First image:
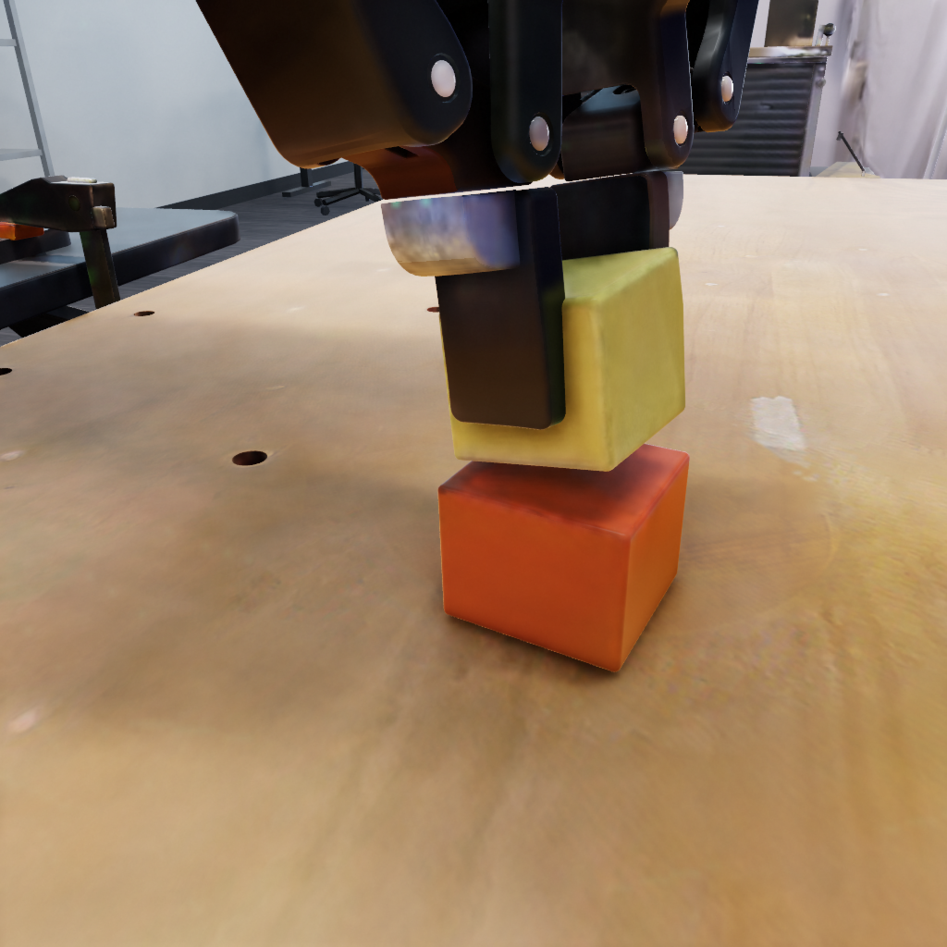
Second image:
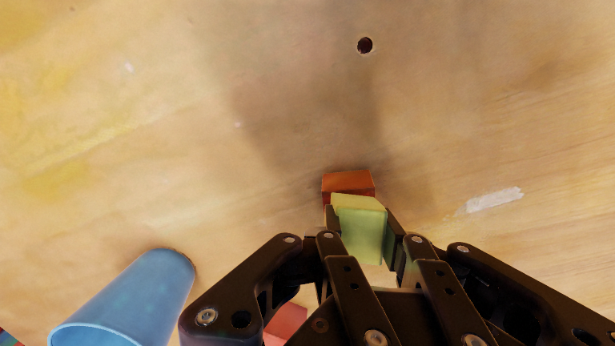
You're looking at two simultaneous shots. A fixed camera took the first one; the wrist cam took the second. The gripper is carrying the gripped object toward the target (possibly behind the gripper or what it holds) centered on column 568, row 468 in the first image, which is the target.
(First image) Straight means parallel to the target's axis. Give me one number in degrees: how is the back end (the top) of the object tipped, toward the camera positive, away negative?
-4.3°
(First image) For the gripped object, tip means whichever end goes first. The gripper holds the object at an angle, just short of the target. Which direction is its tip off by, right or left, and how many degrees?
Right, 12.2 degrees
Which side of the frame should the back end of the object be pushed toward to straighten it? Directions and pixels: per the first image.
Right
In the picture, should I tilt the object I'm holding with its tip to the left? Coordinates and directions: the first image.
Yes
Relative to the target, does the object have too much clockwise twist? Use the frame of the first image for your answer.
Yes.
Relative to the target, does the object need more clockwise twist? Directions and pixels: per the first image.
No.
